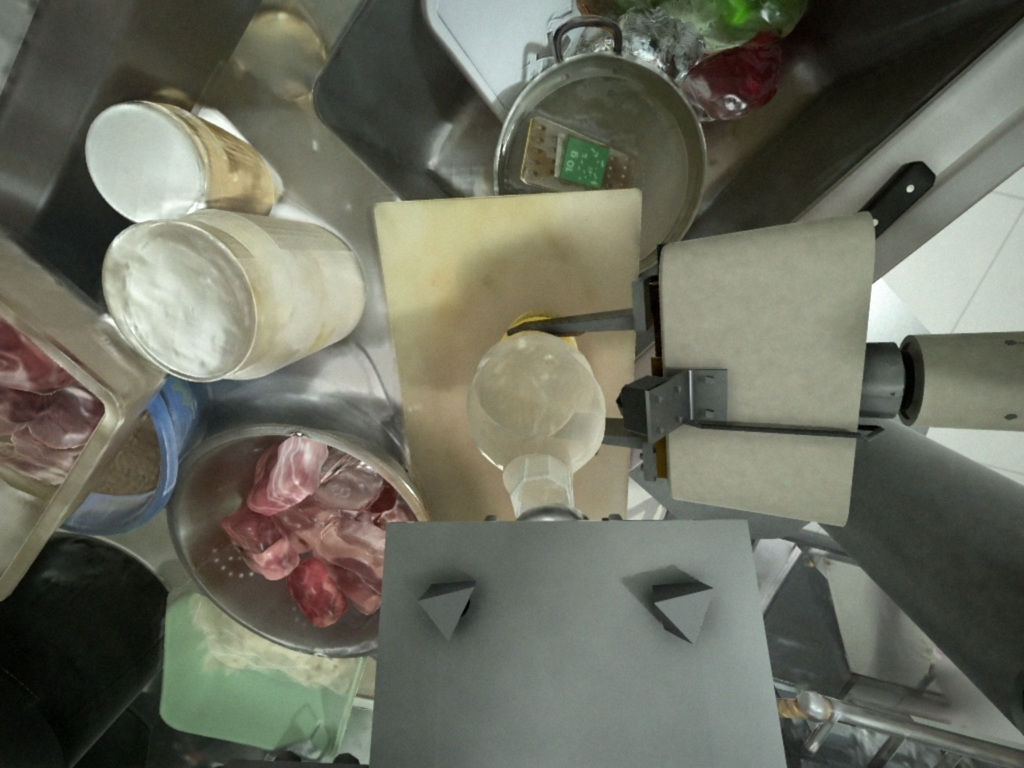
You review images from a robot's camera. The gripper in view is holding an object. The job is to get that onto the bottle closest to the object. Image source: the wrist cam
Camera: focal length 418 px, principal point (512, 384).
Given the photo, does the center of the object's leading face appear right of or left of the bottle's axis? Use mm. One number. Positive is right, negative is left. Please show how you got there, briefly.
Leading end at (553, 545), bottle at (542, 502)
Gap along the axis ≈ 24.2 mm
Pushed straight on, it lands at (553, 502)
Its miss has a component of 10.6 px right
Scale that way ≈ 2.63 px/mm
Offset = 10.6 / 2.63 = 4.0 mm
So: 4.0

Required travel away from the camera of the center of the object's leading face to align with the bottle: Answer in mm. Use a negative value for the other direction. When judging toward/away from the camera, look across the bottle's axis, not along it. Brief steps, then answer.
Leading end at (553, 545), bottle at (542, 502)
Gap along the axis ≈ 24.2 mm
Pushed straight on, it lands at (553, 502)
Its miss has a component of 0.8 px toward the camera
Scale that way ≈ 2.27 px/mm
Offset = 0.8 / 2.27 = 0.4 mm
So: 0.4

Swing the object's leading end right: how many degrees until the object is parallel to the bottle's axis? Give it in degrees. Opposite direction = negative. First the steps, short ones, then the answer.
Leading end at (553, 545)
10 mm back along its center line: (554, 563)
If it were straight, that would be at (553, 567)
The difference has a component of 0.4 px right
At about 3.32 px/mm, that's 0.4 / 3.32 = 0.1 mm
Its rear end leans asin(0.1 / 10) = 1° that way, so its leading end points left
So: 1

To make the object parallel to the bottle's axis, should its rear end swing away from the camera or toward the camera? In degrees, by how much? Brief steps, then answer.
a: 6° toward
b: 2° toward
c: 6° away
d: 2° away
Leading end at (553, 545)
10 mm back along its center line: (554, 563)
If it were straight, that would be at (553, 567)
The difference has a component of 3.1 px toward the camera
At about 2.7 px/mm, that's 3.1 / 2.7 = 1.1 mm
Its rear end leans asin(1.1 / 10) = 6° that way, so its leading end points away from the camera
So: c

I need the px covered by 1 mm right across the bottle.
2.6

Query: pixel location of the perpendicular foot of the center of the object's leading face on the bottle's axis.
(541, 545)
